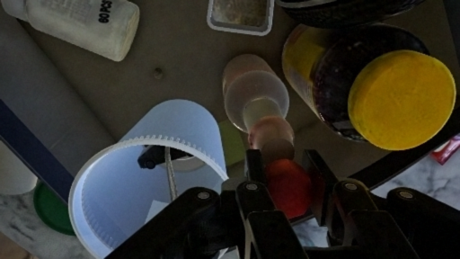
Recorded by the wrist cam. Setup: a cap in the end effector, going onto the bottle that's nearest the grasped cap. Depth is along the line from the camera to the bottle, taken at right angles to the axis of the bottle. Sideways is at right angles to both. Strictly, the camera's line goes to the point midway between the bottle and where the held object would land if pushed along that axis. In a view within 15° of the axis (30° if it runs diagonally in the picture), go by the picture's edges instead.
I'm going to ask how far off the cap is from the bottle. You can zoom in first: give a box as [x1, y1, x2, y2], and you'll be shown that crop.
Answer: [230, 120, 340, 230]
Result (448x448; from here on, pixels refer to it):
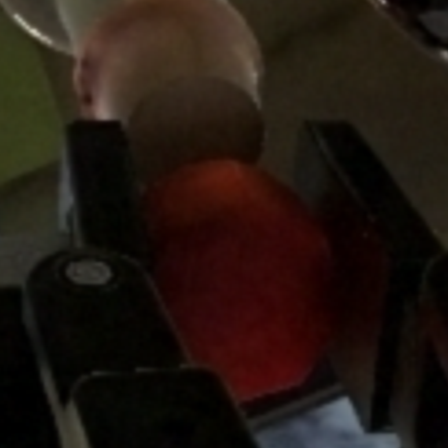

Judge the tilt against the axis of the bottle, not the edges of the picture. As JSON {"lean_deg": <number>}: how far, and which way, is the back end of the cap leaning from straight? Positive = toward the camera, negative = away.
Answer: {"lean_deg": 5}

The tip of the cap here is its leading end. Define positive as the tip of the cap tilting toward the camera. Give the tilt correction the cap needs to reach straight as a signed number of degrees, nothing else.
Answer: 5

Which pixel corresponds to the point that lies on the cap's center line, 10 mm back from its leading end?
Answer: (229, 290)

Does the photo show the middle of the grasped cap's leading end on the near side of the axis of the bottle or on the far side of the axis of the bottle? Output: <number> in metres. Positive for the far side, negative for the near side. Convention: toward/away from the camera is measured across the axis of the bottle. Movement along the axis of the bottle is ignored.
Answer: +0.0099

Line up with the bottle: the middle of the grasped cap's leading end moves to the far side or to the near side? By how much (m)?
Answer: 0.0099 m to the near side

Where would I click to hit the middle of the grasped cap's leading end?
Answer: (212, 252)

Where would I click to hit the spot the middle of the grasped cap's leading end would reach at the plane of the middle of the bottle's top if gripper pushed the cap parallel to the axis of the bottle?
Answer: (197, 210)

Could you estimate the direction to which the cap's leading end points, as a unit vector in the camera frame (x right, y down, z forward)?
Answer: [-0.03, -0.29, 0.96]

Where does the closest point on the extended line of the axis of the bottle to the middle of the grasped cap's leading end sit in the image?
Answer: (210, 178)

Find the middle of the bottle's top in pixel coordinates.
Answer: (195, 139)
